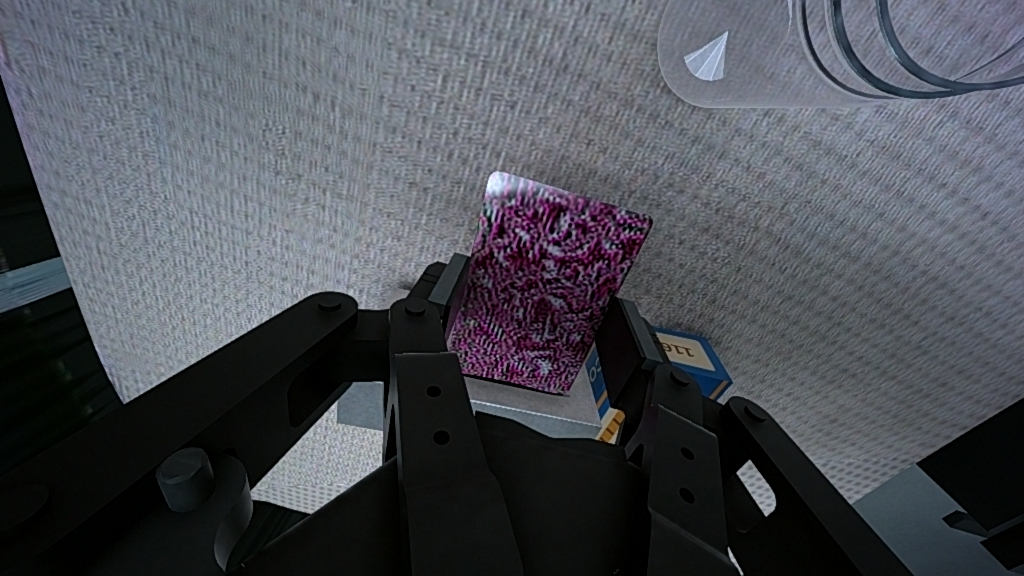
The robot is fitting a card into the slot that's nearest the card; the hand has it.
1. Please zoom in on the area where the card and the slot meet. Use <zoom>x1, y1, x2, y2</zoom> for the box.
<zoom>240, 120, 630, 510</zoom>
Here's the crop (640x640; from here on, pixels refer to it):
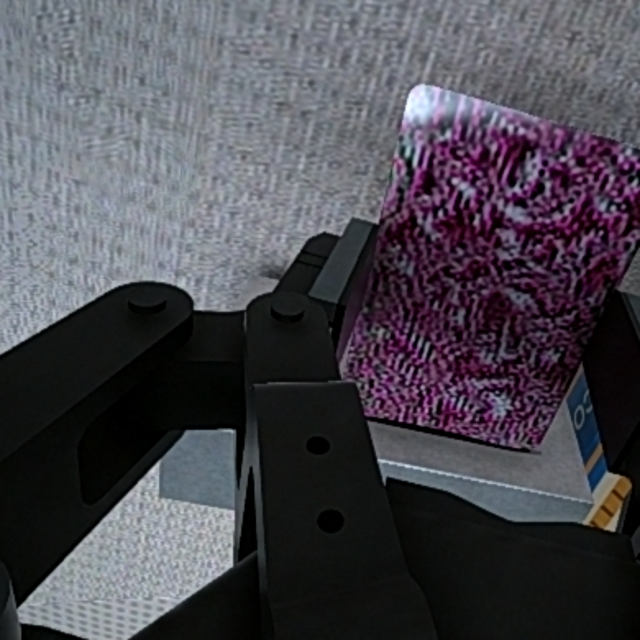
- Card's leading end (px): (438,430)
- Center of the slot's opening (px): (436,431)
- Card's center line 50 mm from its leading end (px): (494,277)
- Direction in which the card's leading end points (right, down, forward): [-0.26, 0.84, 0.47]
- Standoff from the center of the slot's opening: 7.9 mm
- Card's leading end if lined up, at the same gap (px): (443,411)
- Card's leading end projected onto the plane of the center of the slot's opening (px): (431,450)
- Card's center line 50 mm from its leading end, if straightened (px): (496,278)
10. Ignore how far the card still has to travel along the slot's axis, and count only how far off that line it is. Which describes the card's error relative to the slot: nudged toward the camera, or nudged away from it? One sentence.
It's nudged toward the camera.
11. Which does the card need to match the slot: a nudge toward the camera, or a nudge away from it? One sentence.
It needs a nudge away from the camera.
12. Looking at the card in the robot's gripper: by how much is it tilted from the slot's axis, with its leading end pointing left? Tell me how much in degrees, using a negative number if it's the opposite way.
-1
